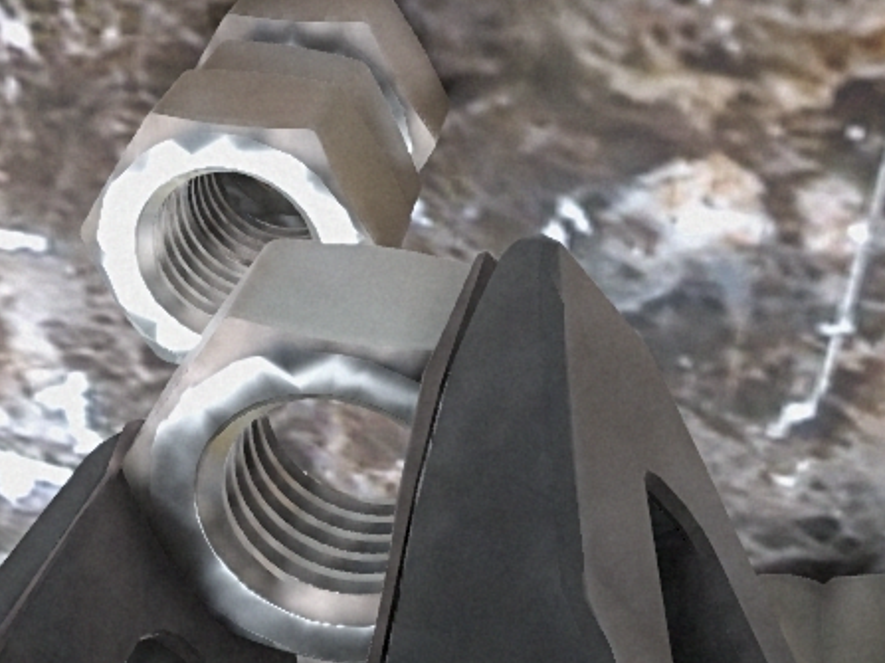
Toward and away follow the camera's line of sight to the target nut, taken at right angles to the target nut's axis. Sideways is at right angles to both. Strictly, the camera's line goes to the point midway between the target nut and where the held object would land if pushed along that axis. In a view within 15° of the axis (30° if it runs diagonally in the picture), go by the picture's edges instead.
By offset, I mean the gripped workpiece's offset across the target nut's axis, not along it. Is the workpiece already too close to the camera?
Yes

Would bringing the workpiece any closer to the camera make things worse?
Yes

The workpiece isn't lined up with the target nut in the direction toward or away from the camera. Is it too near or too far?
Too near

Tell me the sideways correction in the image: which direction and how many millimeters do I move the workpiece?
Left, 14.2 mm

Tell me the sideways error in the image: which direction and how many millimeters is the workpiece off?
Right, 14.2 mm
